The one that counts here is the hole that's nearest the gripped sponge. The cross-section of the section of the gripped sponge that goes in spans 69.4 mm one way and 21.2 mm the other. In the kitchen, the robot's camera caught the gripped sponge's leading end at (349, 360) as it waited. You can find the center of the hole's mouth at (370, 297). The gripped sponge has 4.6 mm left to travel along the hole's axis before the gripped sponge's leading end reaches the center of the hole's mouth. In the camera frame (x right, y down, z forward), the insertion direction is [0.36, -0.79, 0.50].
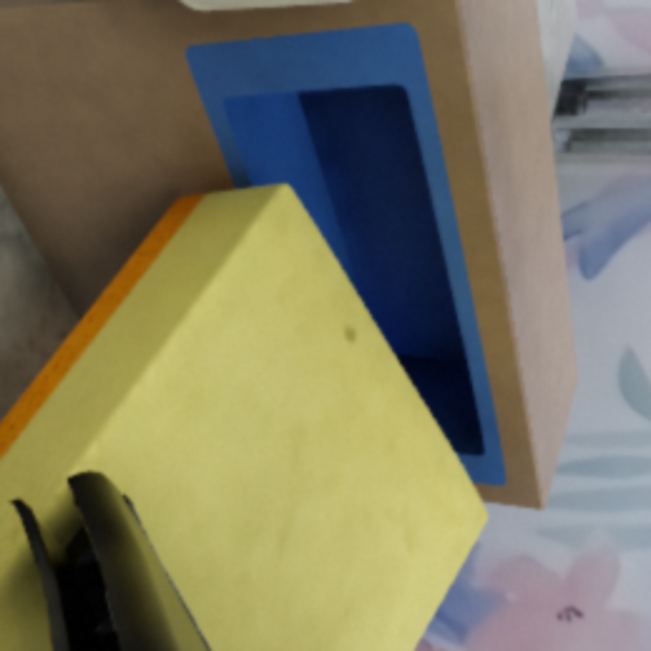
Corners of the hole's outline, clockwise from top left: (217, 91), (406, 85), (488, 457), (346, 440)
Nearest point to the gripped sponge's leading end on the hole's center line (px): (360, 321)
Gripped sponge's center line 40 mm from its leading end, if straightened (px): (257, 598)
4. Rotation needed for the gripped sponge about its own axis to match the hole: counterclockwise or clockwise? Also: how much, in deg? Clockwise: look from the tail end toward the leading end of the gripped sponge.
Clockwise, 14.5 degrees
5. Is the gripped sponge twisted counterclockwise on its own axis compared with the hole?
Yes
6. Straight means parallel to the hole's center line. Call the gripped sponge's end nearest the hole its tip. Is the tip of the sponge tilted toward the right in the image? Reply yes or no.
yes
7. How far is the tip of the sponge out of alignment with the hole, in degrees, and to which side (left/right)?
10.9 degrees, right
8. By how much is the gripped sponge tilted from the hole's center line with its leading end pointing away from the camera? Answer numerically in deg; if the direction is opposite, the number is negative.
-7.2
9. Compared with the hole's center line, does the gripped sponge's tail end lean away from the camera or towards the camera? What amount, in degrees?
Away, 7.2 degrees
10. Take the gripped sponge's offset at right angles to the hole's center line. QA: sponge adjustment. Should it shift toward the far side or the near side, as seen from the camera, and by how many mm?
Near side, 9 mm
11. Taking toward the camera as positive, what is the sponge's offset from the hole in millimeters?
-9 mm
